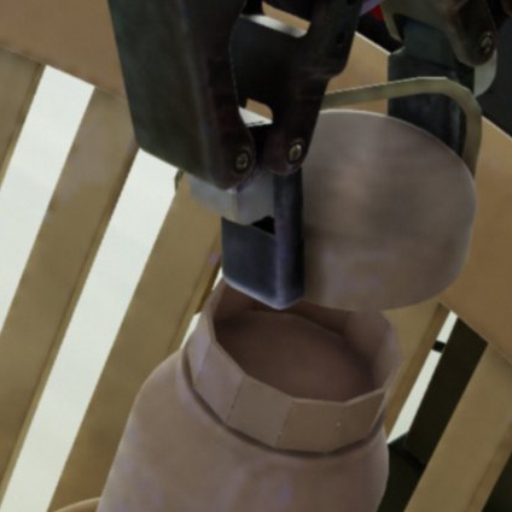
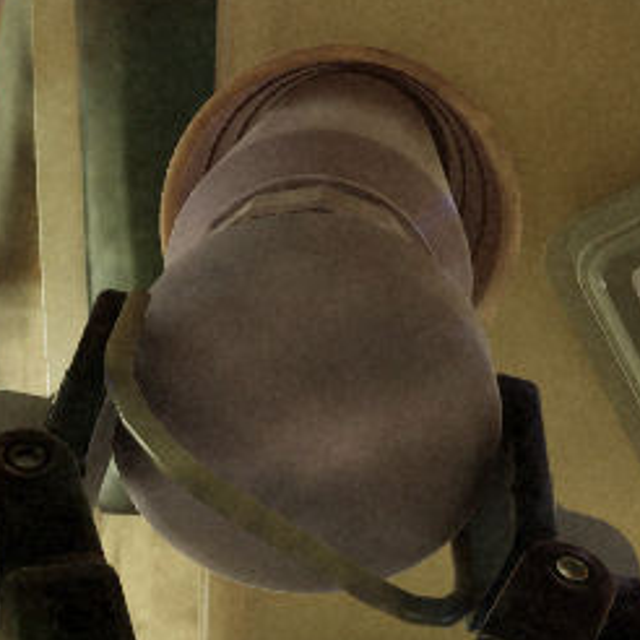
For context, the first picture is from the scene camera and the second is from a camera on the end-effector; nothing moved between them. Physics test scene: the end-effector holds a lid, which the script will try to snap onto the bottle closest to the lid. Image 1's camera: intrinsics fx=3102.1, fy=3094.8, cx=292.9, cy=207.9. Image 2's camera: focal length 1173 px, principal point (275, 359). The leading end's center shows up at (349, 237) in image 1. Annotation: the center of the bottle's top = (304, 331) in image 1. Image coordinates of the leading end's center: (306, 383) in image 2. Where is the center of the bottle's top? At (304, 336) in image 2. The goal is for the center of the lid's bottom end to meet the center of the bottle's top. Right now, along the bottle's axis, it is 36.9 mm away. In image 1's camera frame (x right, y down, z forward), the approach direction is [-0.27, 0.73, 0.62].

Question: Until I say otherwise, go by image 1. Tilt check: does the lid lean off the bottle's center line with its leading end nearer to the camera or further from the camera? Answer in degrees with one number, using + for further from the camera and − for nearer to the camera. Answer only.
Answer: -1

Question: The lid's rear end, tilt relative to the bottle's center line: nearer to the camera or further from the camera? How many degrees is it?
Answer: 1° further

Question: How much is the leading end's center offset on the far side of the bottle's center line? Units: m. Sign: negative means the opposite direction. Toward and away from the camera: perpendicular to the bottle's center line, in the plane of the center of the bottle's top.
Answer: -0.003

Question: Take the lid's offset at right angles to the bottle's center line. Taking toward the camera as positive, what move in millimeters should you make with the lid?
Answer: -3 mm

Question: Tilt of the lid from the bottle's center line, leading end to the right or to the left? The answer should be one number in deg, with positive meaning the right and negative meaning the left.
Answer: 10

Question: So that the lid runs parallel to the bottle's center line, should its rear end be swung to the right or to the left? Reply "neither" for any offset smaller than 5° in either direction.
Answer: right

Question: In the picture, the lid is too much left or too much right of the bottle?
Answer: Too much right
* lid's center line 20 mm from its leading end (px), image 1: (359, 172)
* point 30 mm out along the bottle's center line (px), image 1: (337, 246)
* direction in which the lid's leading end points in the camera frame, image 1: [-0.11, 0.79, 0.60]
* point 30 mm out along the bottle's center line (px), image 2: (293, 385)
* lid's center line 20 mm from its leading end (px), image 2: (302, 447)
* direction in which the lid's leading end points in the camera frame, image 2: [0.06, -0.45, 0.89]
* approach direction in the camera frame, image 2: [0.09, -0.30, 0.95]
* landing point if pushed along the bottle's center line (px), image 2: (318, 323)
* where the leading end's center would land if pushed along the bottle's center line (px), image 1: (308, 341)

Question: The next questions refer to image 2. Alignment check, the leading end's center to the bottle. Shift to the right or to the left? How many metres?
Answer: 0.002 m left

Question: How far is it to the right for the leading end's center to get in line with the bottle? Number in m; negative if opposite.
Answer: -0.002
